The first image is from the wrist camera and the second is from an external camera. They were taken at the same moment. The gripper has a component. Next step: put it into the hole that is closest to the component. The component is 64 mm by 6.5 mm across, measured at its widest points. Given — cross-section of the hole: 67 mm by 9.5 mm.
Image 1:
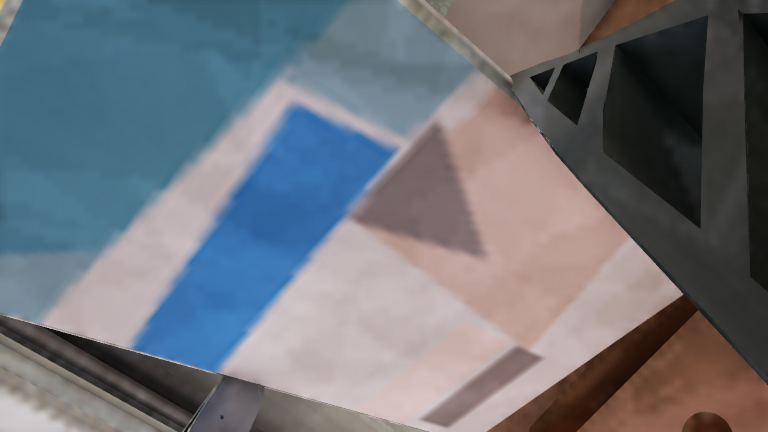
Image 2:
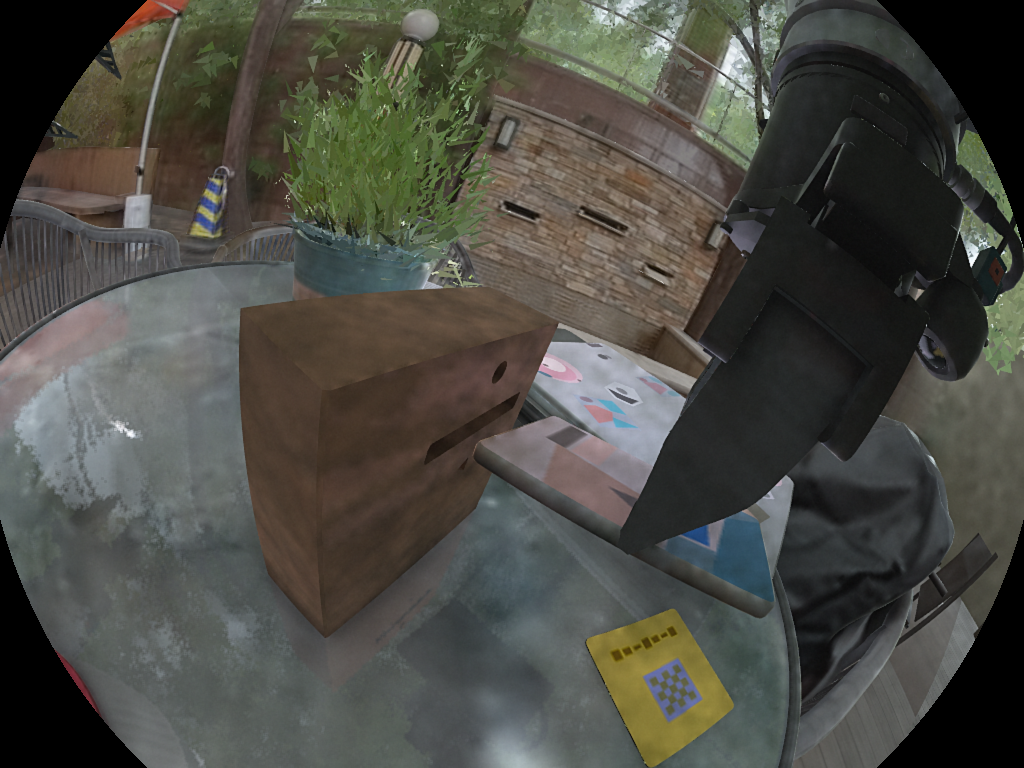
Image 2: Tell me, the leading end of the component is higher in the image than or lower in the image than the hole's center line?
higher
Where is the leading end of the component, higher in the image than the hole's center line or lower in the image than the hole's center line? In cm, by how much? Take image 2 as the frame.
higher, 0.51 cm
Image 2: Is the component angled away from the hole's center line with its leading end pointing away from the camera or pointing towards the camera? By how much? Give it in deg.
away, 9°
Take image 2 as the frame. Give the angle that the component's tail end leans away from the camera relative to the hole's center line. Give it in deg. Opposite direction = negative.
-9
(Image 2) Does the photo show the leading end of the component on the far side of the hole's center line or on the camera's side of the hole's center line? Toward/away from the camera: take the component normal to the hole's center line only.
far side
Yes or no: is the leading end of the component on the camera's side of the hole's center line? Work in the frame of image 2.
no
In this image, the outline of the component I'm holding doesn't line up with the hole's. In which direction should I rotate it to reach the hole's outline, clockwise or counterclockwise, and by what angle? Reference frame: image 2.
Counterclockwise, 8°.
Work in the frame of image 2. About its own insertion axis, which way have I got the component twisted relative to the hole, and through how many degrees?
Clockwise, through 8 degrees.
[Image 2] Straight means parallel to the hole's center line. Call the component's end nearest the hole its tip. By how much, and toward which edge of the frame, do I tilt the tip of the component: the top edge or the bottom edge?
3° toward the top edge
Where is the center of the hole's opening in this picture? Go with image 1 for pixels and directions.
(631, 347)
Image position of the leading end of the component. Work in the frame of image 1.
(574, 355)
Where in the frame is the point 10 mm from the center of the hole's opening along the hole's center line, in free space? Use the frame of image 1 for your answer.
(601, 333)
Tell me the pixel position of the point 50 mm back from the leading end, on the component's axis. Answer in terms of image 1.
(400, 269)
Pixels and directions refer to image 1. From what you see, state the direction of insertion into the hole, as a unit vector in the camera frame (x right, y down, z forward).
[0.83, 0.39, 0.41]
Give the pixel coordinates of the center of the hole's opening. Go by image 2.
(479, 422)
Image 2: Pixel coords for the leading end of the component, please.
(517, 432)
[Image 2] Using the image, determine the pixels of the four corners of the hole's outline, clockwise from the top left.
(429, 445), (520, 391), (513, 407), (422, 466)
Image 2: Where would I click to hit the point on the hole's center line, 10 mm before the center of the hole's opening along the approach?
(500, 436)
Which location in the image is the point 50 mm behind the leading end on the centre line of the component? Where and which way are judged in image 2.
(630, 494)
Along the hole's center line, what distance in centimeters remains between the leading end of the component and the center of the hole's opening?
1.42 cm
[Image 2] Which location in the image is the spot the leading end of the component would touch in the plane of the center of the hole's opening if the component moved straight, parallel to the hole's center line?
(488, 413)
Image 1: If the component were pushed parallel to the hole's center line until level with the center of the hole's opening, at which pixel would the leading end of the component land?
(619, 374)
